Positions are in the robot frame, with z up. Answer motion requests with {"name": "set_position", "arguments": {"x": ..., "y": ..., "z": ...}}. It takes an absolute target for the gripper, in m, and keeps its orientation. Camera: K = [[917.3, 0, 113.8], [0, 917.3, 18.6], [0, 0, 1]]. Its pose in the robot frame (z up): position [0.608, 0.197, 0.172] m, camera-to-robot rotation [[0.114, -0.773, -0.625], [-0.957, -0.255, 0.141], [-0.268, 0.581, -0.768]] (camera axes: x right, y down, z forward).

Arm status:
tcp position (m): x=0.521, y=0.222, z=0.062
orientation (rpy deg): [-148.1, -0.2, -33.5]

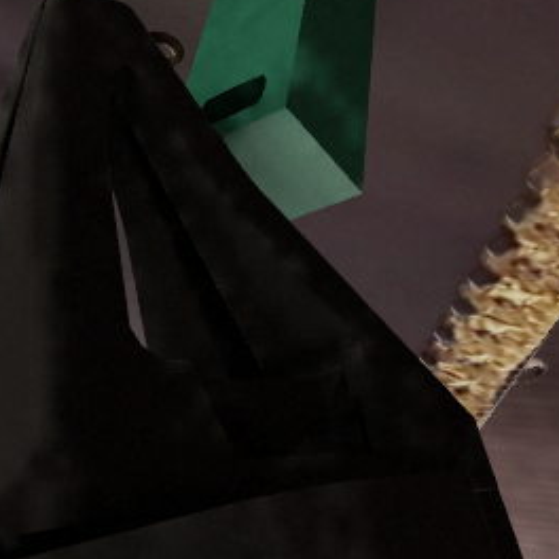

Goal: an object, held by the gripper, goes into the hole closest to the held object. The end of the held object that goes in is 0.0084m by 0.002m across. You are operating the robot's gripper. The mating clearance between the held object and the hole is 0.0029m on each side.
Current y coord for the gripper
0.222 m
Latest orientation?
[-148.1, -0.2, -33.5]
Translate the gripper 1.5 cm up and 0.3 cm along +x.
{"name": "set_position", "arguments": {"x": 0.524, "y": 0.222, "z": 0.077}}
